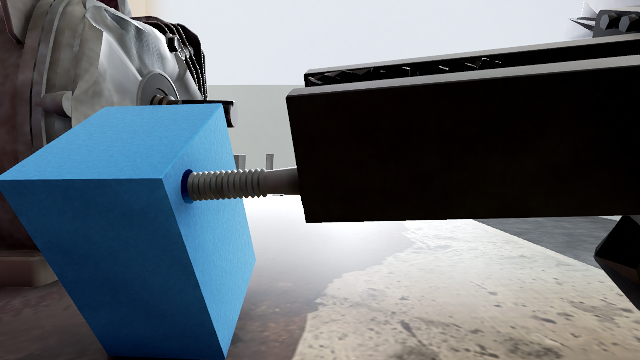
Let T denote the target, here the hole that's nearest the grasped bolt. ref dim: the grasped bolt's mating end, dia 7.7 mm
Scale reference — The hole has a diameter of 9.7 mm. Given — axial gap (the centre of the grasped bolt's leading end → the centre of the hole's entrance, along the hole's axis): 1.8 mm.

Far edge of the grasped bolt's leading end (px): [201, 186]
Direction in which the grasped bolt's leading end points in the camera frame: [-0.99, 0.06, 0.14]
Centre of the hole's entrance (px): [189, 187]
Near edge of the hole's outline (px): [180, 187]
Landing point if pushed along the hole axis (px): [188, 186]
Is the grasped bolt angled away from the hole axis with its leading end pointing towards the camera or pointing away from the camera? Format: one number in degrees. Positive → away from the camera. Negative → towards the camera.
2.7
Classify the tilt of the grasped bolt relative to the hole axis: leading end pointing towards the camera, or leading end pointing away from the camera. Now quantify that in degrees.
Away, 2.7°
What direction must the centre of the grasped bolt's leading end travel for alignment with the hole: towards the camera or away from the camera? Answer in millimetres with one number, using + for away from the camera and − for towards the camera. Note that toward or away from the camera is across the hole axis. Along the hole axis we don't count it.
1
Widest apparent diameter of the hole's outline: 36 px
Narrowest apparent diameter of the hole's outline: 17 px
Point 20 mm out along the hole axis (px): [261, 186]
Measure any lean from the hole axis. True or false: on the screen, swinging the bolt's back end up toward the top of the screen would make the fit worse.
True
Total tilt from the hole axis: 3.8°
